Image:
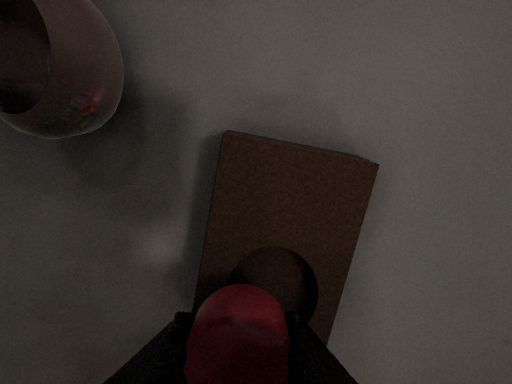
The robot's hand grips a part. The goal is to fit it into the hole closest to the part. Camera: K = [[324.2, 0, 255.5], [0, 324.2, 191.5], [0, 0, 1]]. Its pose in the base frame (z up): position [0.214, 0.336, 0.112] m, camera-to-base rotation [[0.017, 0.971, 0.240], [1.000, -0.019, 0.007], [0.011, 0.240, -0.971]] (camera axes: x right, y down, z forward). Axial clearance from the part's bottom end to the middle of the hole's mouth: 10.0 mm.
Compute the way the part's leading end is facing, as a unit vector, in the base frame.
[0.02, 0.01, -1.00]
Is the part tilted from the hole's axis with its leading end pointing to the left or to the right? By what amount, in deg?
0.5 deg right
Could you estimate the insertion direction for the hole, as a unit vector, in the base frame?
[0.00, 0.00, -1.00]
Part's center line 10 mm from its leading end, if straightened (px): [237, 364]
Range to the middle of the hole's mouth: 10.8 cm
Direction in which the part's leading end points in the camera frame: [0.00, -0.23, 0.97]
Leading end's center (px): [239, 337]
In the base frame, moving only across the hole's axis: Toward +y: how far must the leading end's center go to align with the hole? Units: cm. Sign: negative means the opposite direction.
1.0
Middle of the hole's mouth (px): [270, 299]
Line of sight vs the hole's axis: 32.4 deg
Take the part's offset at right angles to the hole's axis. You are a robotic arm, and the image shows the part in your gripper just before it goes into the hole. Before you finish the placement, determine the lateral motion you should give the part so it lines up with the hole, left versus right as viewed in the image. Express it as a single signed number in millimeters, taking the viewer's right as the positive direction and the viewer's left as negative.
+10 mm
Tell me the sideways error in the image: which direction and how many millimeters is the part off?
Left, 10 mm
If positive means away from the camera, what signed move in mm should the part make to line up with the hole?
-6 mm
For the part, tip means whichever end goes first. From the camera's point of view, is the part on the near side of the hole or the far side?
The far side.
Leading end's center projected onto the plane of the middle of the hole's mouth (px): [240, 316]
